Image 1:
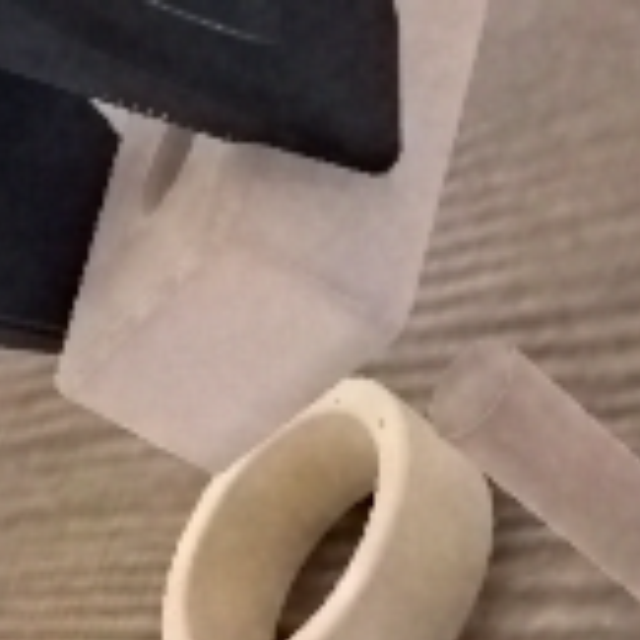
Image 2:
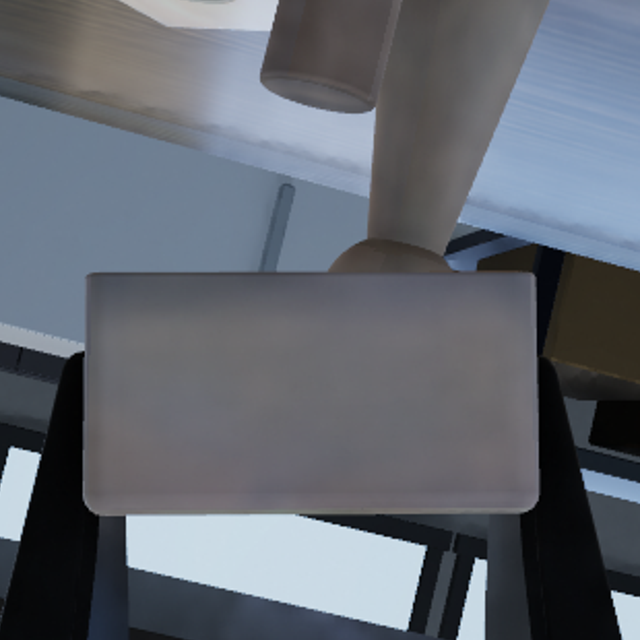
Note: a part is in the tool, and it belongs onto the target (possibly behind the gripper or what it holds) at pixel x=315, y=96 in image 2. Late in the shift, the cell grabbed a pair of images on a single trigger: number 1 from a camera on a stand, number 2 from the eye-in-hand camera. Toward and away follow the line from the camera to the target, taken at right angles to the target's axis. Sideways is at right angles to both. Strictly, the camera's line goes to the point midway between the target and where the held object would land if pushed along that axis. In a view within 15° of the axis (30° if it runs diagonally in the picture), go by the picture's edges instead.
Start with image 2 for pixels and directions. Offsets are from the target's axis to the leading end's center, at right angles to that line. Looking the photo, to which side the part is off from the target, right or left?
Right
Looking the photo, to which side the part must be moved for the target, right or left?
Left
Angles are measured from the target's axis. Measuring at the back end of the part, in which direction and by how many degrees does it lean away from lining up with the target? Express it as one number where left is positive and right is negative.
-14°
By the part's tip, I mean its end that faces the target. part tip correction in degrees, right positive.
14
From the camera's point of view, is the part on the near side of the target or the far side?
The far side.
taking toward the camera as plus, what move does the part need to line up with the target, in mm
+4.3 mm
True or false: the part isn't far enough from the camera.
False
